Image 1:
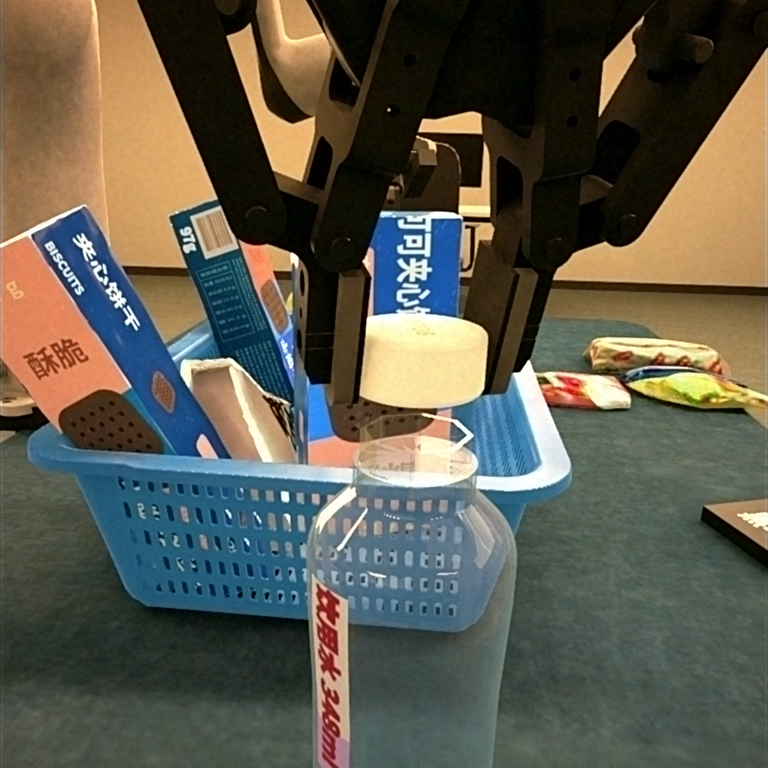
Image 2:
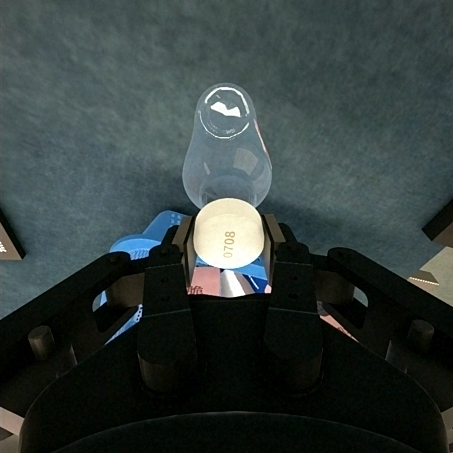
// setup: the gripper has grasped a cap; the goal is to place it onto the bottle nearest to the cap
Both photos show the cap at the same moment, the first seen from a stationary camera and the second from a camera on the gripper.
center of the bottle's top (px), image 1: (416, 431)
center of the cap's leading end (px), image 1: (415, 387)
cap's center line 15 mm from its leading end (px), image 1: (418, 332)
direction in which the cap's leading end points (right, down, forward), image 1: [-0.03, 0.95, 0.31]
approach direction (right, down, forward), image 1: [-0.03, 0.95, 0.30]
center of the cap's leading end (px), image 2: (228, 224)
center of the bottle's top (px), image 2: (228, 208)
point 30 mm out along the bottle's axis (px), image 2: (229, 244)
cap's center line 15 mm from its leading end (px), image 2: (228, 243)
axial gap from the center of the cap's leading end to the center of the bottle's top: 11.9 mm
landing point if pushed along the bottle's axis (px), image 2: (228, 211)
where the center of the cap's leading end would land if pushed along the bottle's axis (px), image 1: (414, 428)
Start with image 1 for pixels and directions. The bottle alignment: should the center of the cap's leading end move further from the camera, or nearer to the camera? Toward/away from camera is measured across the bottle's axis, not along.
nearer
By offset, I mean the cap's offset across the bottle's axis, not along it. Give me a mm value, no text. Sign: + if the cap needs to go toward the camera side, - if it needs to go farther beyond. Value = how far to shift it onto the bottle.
2.3
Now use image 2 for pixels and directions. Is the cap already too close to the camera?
No
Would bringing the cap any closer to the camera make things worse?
No
